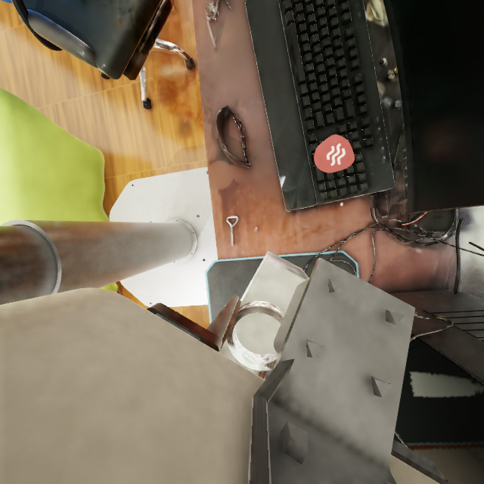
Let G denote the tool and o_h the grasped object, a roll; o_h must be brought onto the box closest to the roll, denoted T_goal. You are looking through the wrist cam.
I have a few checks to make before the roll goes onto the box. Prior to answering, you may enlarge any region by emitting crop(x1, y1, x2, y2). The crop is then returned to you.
crop(130, 190, 390, 450)
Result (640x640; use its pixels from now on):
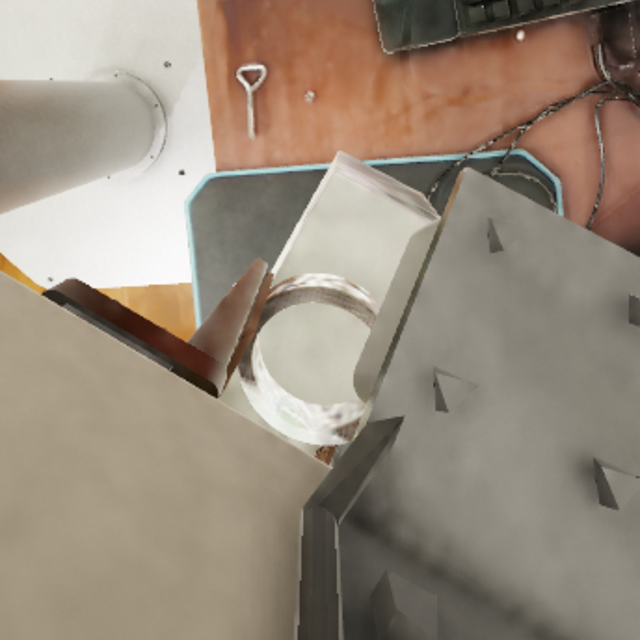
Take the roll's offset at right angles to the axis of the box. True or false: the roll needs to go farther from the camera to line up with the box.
True
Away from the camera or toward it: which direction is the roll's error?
Toward the camera.
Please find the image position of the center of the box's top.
x=324, y=320
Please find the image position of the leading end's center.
x=320, y=346
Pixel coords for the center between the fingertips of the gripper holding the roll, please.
x=321, y=346
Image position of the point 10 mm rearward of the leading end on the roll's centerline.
x=317, y=364
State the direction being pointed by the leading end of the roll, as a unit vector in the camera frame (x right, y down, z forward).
[0.15, -0.10, 0.98]
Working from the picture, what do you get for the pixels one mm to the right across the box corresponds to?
2.9
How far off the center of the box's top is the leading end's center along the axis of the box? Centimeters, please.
3.1 cm
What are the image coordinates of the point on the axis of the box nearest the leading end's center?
x=317, y=366
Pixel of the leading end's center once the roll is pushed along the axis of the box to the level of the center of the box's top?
x=327, y=303
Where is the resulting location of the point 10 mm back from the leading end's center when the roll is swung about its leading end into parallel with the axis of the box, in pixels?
x=317, y=364
